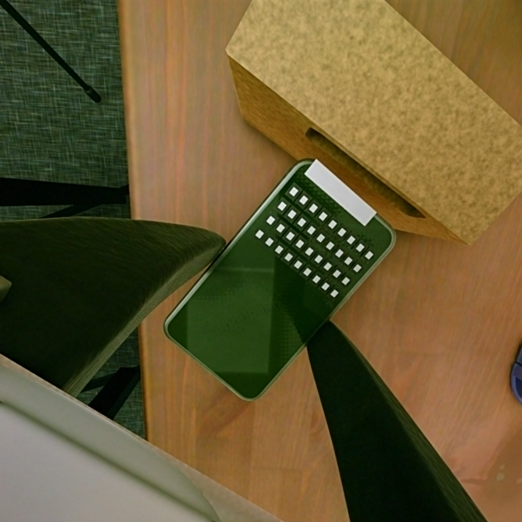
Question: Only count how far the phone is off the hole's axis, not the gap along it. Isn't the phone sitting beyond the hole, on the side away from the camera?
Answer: Yes

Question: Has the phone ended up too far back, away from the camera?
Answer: Yes

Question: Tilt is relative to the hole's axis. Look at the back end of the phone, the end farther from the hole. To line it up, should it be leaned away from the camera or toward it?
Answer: Away

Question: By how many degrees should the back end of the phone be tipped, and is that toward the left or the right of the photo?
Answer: 2°, toward the right.

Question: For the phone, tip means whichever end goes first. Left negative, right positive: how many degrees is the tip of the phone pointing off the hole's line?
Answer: 2°

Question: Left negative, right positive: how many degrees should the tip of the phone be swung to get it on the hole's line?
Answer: -2°
